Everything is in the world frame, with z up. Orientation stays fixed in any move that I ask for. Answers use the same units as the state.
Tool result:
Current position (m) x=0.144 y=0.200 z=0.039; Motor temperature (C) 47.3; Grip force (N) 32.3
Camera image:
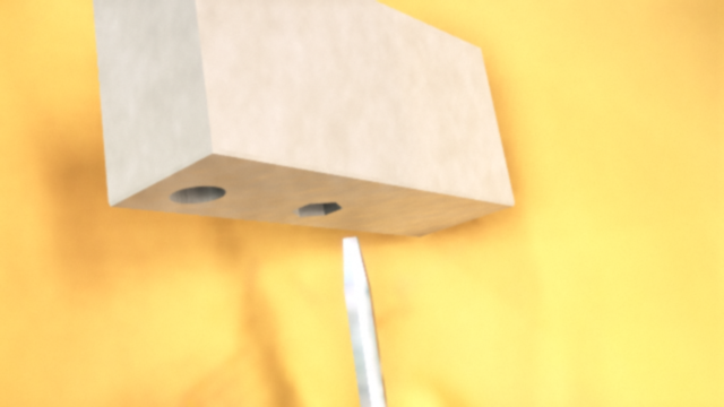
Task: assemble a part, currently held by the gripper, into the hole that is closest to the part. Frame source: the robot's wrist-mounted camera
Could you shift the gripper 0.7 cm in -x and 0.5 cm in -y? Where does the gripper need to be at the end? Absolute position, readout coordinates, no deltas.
x=0.137 y=0.195 z=0.039
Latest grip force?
32.3 N
